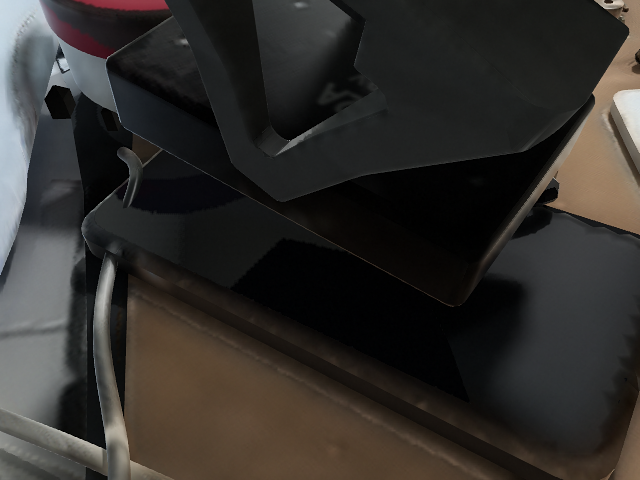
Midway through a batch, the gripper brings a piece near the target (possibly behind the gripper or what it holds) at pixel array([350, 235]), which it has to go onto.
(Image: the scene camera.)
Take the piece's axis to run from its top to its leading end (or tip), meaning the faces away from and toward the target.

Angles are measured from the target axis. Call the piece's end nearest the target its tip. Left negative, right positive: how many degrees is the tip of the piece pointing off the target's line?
-6°
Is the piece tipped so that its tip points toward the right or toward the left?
Its tip points toward the left.
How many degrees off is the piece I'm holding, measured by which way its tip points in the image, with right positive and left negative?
-6°
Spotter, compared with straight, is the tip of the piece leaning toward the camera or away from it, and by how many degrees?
Away from the camera, 7°
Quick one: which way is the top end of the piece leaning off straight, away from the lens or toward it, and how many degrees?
Toward the lens, 7°
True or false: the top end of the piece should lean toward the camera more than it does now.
False
